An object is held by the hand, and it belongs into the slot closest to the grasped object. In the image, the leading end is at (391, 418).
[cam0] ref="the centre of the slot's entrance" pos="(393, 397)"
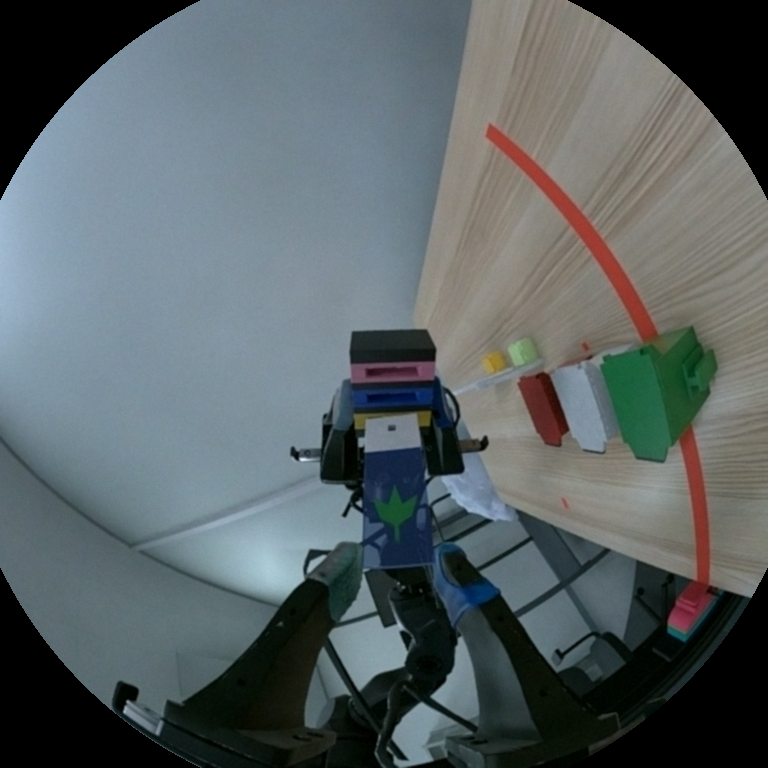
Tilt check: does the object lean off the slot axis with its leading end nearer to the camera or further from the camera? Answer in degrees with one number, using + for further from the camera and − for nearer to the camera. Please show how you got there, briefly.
If it were straight, the object would be seen about 39° from end-on
It's seen about 44° from end-on
Its tail end leans 44 - 39 = 5° further from the camera, so its leading end points nearer to the camera
Answer: -5
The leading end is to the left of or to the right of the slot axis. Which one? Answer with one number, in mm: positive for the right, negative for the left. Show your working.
Leading end at (391, 418), slot at (393, 397)
Gap along the axis ≈ 14.5 mm
Pushed straight in, it lands at (389, 401)
Its miss has a component of 3.9 px to the left
Scale that way ≈ 1.83 px/mm
Offset = 3.9 / 1.83 = 2.1 mm
Answer: -2.1
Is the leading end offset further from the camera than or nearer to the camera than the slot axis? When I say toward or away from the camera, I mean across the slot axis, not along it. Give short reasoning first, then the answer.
Leading end at (391, 418), slot at (393, 397)
Gap along the axis ≈ 14.5 mm
Pushed straight in, it lands at (389, 401)
Its miss has a component of 3.9 px further from the camera
Scale that way ≈ 1.49 px/mm
Offset = 3.9 / 1.49 = 2.6 mm
Answer: Further
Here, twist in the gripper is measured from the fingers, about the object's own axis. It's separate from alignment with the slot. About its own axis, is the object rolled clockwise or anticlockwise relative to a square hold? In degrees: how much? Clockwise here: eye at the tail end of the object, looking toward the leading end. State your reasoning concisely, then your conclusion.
Across its leading end, its midline runs from (366, 421) to (416, 415)
Square in the fingers, that would run from (366, 419) to (417, 417)
So it's rolled about 6° anticlockwise
Answer: Anticlockwise, 6 deg
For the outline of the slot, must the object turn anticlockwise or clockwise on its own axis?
Clockwise
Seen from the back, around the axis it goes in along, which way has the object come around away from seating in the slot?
Counterclockwise
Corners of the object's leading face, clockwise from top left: (365, 418), (416, 413), (417, 417), (367, 423)
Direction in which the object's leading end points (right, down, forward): [-0.02, -0.61, 0.79]
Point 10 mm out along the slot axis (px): (394, 408)
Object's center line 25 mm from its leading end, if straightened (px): (395, 453)
